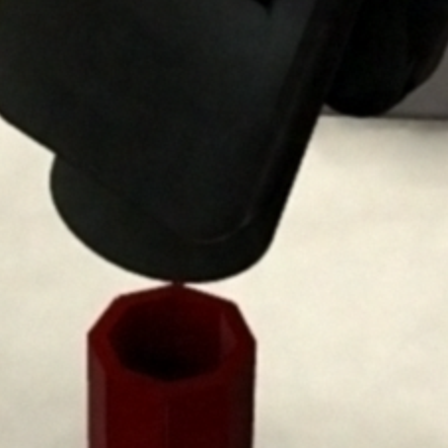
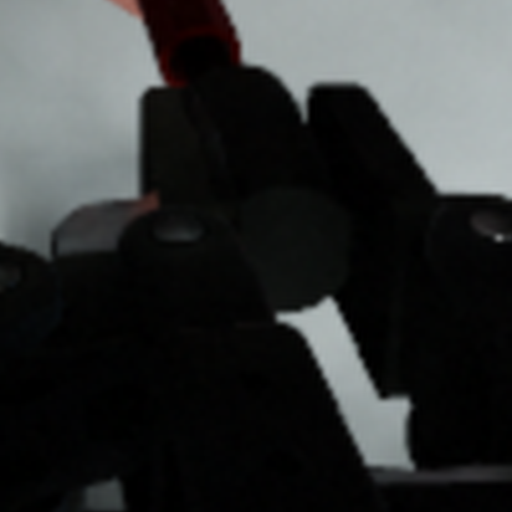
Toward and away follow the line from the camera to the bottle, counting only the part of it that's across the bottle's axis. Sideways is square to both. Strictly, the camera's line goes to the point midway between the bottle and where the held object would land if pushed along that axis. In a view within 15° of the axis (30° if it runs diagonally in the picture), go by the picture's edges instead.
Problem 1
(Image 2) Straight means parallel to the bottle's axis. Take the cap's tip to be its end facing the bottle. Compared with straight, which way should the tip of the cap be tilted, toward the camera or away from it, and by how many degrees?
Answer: Toward the camera, 14°
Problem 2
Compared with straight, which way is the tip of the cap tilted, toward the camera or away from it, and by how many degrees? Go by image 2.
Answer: Away from the camera, 14°
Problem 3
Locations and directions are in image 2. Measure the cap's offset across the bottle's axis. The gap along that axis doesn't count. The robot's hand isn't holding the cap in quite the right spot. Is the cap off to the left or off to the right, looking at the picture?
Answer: It's off to the right.
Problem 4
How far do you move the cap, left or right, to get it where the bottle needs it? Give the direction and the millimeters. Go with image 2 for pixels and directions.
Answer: 1.5 mm left
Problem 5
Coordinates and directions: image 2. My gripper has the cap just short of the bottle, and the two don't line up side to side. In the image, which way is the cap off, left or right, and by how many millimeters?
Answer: Right, 1.5 mm
